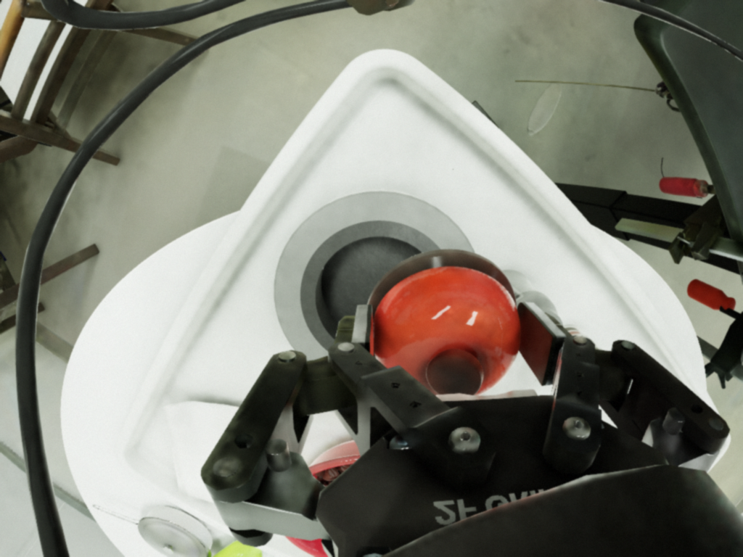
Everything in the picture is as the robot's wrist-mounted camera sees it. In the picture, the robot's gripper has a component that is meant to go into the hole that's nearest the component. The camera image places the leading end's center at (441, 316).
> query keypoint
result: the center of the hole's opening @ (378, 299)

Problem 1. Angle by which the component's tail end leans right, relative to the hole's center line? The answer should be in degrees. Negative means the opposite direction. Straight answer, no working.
-5
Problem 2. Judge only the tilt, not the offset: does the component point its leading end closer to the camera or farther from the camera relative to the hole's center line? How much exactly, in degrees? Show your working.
Leading end at (441, 316)
30 mm back along its center line: (451, 360)
If it were straight, that would be at (454, 344)
The difference has a component of 15.6 px farther from the camera
At about 2.12 px/mm, that's 15.6 / 2.12 = 7.4 mm
Its tail end leans asin(7.4 / 30) = 14° that way, so its leading end points closer to the camera
Answer: closer, 14°
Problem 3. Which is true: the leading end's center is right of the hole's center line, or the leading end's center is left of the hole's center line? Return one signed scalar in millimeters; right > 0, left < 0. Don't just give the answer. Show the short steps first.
Leading end at (441, 316), hole at (378, 299)
Gap along the axis ≈ 43.4 mm
Pushed straight in, it lands at (428, 288)
Its miss has a component of 50.7 px right
Scale that way ≈ 1.71 px/mm
Offset = 50.7 / 1.71 = 29.6 mm
Answer: 29.6
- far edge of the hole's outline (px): (394, 354)
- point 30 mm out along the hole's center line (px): (380, 319)
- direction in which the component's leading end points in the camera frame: [0.02, -0.52, 0.86]
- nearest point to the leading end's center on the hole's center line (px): (380, 329)
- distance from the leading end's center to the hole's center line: 29.7 mm
